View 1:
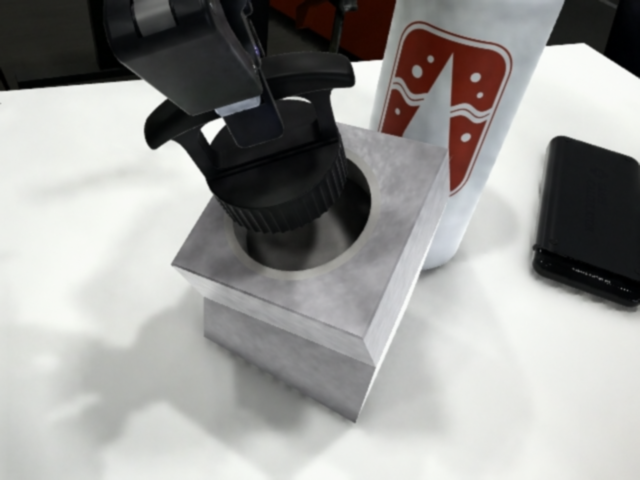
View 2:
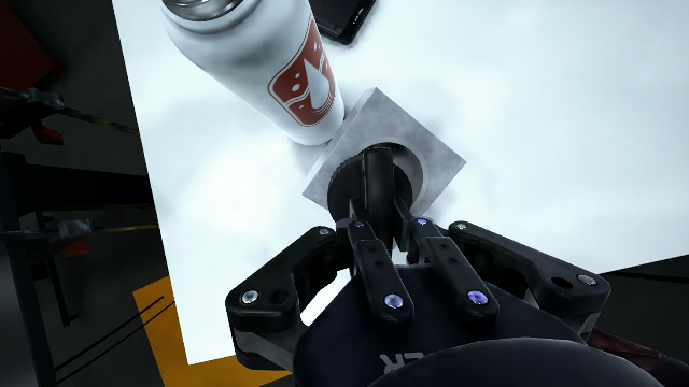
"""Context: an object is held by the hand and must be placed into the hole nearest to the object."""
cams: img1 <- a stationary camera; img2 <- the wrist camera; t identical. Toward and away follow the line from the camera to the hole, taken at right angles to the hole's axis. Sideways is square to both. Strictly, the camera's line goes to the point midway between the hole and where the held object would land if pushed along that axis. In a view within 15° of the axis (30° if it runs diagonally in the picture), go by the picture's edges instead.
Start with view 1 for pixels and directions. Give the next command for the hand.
Tilt the object's rear end 4.0° nearer to the camera, pivoting on its leading end. Move the object 2 mm to the right and 17 mm nearer to the camera. Then slide it straight in.
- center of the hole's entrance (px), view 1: (300, 206)
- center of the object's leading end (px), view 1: (283, 178)
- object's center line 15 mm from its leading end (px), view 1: (274, 159)
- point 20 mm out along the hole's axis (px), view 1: (289, 184)
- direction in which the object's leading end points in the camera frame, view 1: [0.23, 0.52, 0.82]
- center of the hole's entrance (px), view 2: (384, 182)
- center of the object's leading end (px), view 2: (366, 190)
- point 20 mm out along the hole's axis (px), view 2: (390, 190)
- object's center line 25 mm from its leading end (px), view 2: (370, 201)
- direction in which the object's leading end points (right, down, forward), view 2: [-0.05, -0.35, 0.94]
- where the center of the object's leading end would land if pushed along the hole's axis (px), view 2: (365, 189)
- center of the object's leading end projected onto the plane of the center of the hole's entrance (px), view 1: (285, 182)
